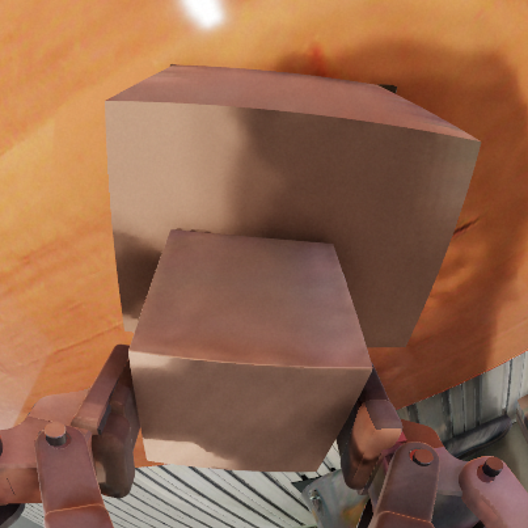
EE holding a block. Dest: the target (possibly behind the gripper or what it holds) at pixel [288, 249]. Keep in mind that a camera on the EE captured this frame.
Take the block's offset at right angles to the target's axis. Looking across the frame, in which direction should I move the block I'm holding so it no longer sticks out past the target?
To the right.
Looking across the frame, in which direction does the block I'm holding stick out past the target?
To the left.
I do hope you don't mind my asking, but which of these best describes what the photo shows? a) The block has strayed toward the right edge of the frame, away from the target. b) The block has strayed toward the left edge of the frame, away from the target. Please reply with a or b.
b
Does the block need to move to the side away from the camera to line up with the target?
No
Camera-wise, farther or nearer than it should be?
Farther
